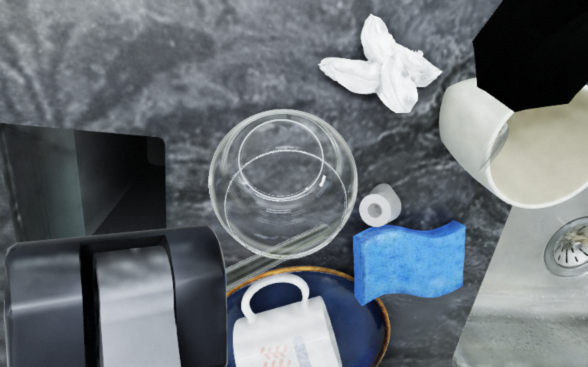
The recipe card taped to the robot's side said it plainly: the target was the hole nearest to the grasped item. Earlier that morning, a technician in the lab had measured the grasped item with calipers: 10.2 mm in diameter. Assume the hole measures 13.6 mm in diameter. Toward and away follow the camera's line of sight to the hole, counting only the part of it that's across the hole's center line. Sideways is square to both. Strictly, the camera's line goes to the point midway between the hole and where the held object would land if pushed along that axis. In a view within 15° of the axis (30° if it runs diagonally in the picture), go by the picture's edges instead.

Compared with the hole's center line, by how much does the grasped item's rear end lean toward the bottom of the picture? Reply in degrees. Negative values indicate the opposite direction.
2
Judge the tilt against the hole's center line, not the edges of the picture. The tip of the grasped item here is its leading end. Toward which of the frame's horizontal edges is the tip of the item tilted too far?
Toward the top edge
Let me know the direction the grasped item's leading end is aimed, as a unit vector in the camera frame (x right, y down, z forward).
[0.52, -0.12, 0.85]
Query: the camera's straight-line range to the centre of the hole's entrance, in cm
36.2 cm
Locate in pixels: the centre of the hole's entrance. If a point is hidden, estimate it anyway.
[374, 210]
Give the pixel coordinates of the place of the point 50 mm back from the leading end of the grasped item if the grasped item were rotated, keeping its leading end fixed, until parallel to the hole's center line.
[287, 246]
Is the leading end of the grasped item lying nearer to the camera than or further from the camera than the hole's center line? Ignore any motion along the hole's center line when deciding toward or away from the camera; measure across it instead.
Further
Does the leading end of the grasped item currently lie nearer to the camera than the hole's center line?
No
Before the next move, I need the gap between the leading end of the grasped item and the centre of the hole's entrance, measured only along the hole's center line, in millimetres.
94.4 mm
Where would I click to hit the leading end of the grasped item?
[325, 230]
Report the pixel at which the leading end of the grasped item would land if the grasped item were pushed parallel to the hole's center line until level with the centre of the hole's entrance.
[372, 211]
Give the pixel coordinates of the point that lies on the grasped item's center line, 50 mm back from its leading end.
[287, 249]
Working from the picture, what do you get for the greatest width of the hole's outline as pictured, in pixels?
15 px
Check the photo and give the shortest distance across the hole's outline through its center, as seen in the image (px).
14 px
